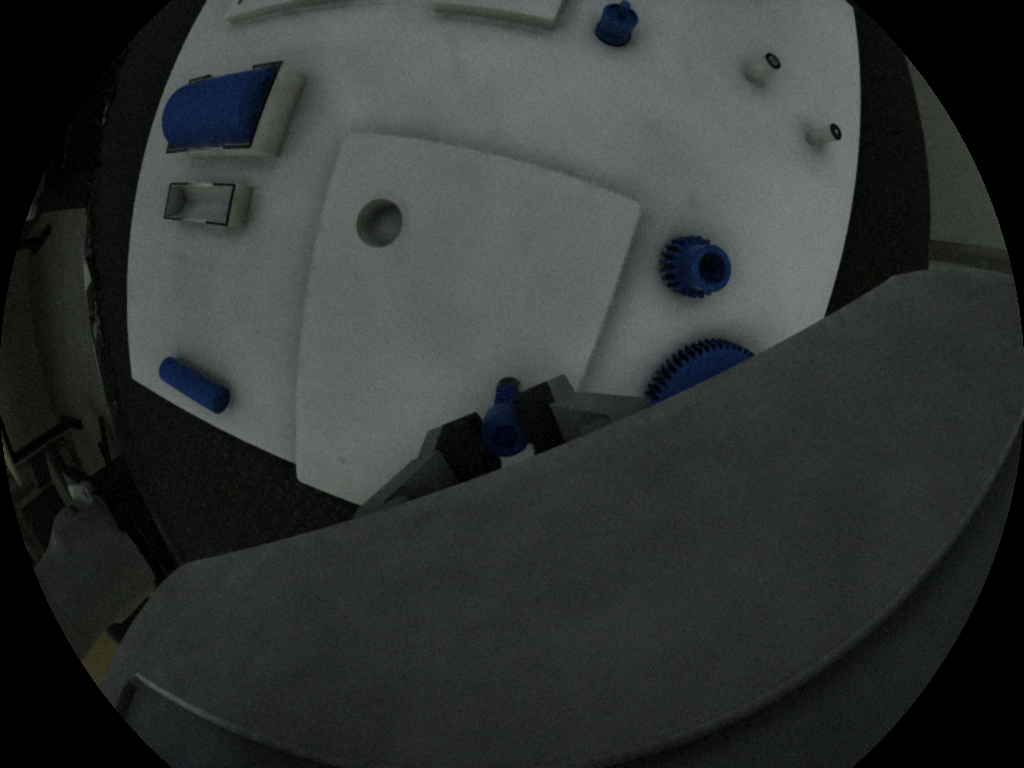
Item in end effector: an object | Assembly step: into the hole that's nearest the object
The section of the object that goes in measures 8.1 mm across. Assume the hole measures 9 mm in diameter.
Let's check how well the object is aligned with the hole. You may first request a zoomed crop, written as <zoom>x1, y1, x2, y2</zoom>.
<zoom>460, 360, 560, 460</zoom>
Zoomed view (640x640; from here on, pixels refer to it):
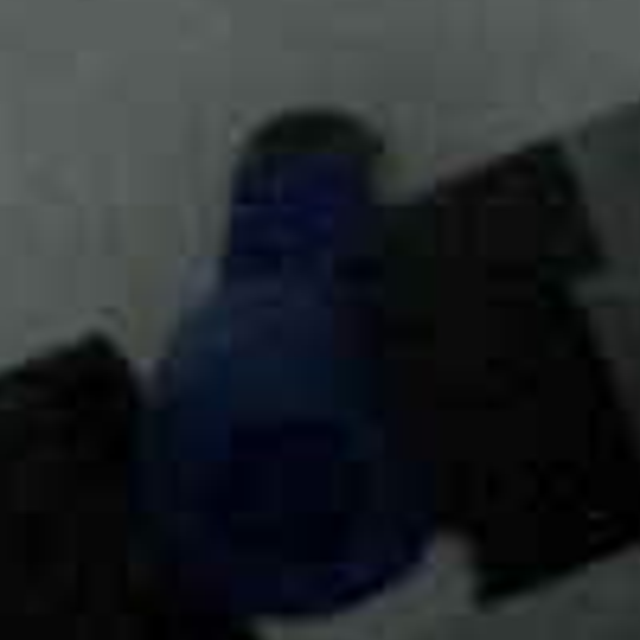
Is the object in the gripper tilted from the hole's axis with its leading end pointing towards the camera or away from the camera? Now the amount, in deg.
towards, 1°
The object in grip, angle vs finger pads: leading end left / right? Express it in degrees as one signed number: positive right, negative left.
3
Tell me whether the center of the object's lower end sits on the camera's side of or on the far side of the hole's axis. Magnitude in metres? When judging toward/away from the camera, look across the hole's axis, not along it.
camera's side, 0.0009 m
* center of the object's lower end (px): (307, 220)
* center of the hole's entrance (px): (316, 189)
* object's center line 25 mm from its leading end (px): (290, 456)
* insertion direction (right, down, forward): [0.02, -0.34, 0.94]
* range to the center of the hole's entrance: 12.3 cm
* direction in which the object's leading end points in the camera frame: [0.02, -0.36, 0.93]
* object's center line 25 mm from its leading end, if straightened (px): (286, 444)
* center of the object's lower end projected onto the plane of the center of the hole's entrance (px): (311, 173)
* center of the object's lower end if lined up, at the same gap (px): (312, 236)
